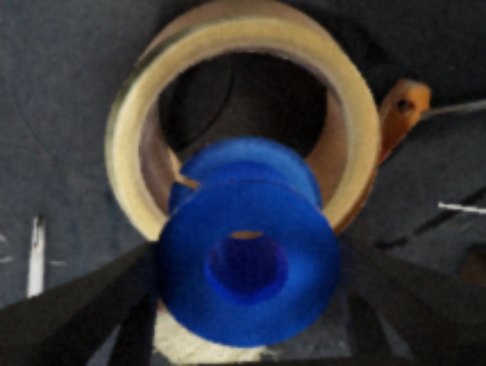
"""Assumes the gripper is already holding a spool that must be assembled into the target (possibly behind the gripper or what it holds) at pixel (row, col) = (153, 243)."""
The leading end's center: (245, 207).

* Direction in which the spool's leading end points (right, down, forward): [-0.04, -0.25, 0.97]
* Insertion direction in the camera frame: [-0.04, -0.28, 0.96]
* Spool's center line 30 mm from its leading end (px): (246, 260)
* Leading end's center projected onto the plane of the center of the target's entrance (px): (244, 168)

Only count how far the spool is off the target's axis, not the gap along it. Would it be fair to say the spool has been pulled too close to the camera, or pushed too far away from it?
pushed
